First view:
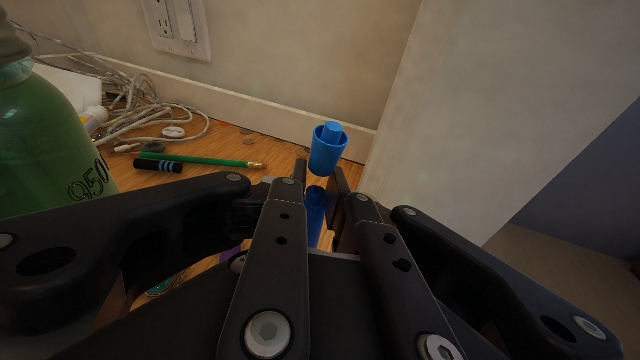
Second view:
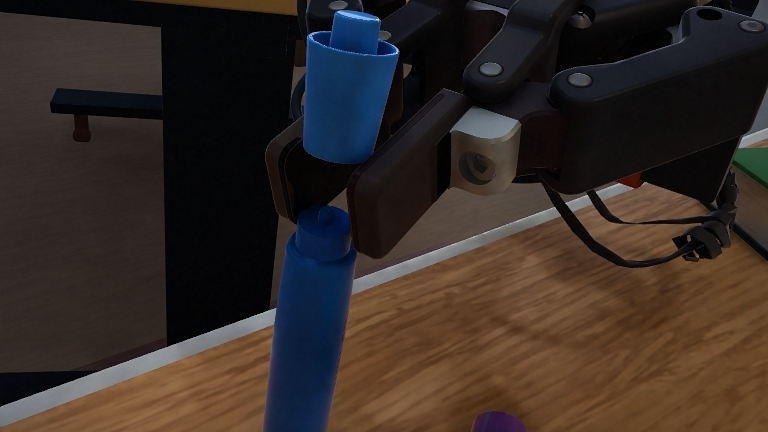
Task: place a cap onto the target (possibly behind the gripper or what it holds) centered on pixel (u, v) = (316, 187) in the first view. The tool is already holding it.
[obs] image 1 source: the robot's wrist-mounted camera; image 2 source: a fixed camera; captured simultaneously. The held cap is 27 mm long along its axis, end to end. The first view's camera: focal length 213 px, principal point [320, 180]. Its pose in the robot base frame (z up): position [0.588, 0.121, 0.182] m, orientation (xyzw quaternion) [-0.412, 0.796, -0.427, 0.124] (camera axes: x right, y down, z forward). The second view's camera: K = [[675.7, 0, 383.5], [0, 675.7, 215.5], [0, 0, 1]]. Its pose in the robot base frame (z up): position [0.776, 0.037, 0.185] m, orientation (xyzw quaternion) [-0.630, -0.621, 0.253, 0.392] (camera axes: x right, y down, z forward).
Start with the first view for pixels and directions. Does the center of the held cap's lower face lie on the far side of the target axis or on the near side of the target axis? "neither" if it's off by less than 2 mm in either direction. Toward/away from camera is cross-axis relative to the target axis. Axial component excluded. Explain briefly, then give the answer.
The first view: bottom at [320, 167], target at [316, 187]
The second view: bottom at [337, 150], target at [328, 208]
Let g be the gap along the axis, d the offset away from the first view's camera, and s the offset to the right in the first view
s ≈ 0.0 mm
In the first view it looks 10.9 mm out along the axis: 0.77 g + 0.63 d = 10.9
In the second view it looks 12.0 mm out along the axis: 0.82 g - 0.44 d + 0.36 s = 12.0
Solving: g = 14.4 mm, d = -0.4 mm
=> neither

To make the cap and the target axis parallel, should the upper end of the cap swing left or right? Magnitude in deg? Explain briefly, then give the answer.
Bottom at [320, 167]
20 mm back along its center line: [329, 138]
If it were straight, that would be at [326, 135]
The difference has a component of 3.9 px right
At about 2.03 px/mm, that's 3.9 / 2.03 = 1.9 mm
Its upper end leans asin(1.9 / 20) = 5° that way, so its bottom points left
=> left, 5 deg

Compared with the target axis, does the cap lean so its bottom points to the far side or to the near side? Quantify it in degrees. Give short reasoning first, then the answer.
Bottom at [320, 167]
20 mm back along its center line: [329, 138]
If it were straight, that would be at [326, 135]
The difference has a component of 2.2 px to the near side
At about 0.89 px/mm, that's 2.2 / 0.89 = 2.5 mm
Its upper end leans asin(2.5 / 20) = 7° that way, so its bottom points to the far side
=> far side, 7 deg

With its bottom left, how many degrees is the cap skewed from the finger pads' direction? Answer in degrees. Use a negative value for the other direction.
0
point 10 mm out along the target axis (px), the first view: [319, 173]
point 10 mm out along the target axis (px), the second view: [333, 169]
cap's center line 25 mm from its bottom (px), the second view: [356, 27]
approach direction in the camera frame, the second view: [-0.17, 0.81, 0.57]
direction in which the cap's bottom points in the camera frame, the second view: [-0.17, 0.89, 0.43]
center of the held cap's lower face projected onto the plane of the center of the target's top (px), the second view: [329, 207]
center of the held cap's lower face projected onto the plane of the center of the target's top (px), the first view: [316, 187]
